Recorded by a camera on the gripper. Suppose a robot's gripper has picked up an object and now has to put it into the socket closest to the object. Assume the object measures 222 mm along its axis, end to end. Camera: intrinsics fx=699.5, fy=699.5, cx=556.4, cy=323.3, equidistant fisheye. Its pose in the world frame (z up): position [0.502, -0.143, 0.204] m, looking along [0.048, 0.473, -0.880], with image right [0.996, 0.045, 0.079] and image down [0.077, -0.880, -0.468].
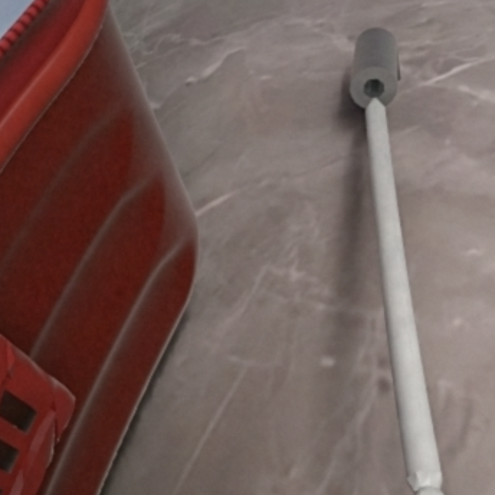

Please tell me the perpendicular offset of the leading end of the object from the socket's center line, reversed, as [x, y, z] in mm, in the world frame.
[0.0, 1.3, 4.0]
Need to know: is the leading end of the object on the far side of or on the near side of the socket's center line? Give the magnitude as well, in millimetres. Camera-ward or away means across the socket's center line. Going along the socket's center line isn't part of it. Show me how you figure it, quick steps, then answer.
Leading end at [374, 100], socket at [373, 88]
Gap along the axis ≈ 0.1 mm
Pushed straight in, it lands at [374, 100]
Its miss has a component of 11.8 px to the far side
Scale that way ≈ 2.83 px/mm
Offset = 11.8 / 2.83 = 4.2 mm
Final answer: far side, 4.2 mm
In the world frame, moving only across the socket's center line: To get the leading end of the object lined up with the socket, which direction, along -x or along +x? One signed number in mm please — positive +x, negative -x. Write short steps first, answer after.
Move right ≈ -0.4 mm, along [0.97, 0.18, -0.15]
Move to the far side ≈ -4.2 mm, along [-0.09, -0.33, -0.94]
x: -0.4 × 0.97 + -4.2 × -0.09 = 0.0 mm
Final answer: 0.0
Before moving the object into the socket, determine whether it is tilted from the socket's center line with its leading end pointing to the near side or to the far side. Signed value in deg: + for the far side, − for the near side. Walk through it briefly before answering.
Leading end at [374, 100]
50 mm back along its center line: [383, 186]
If it were straight, that would be at [371, 184]
The difference has a component of 2.8 px to the far side
At about 3.24 px/mm, that's 2.8 / 3.24 = 0.9 mm
Its rear end leans asin(0.9 / 50) = 1° that way, so its leading end points to the near side
Final answer: -1
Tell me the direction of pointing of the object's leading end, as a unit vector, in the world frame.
[-0.27, 0.92, -0.28]
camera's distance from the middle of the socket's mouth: 22.6 cm
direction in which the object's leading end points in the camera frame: [-0.25, -0.70, 0.67]
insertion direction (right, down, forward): [-0.20, -0.69, 0.69]
